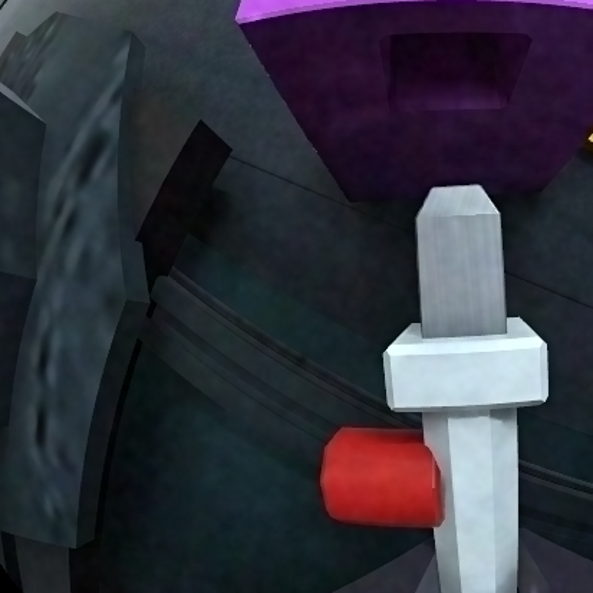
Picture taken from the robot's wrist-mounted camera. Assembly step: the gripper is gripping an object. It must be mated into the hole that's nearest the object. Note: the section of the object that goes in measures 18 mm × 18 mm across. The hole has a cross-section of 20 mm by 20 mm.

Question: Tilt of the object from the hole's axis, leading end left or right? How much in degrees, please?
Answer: right, 1°

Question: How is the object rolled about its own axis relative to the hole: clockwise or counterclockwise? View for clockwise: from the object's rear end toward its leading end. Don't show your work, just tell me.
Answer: counterclockwise

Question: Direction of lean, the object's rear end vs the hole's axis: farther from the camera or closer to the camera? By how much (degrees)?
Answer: farther, 7°
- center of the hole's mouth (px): x=452, y=76
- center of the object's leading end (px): x=456, y=190
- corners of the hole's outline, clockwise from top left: x=378, y=35, x=534, y=34, x=506, y=108, x=390, y=112
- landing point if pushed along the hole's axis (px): x=447, y=75
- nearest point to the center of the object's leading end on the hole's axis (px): x=462, y=190
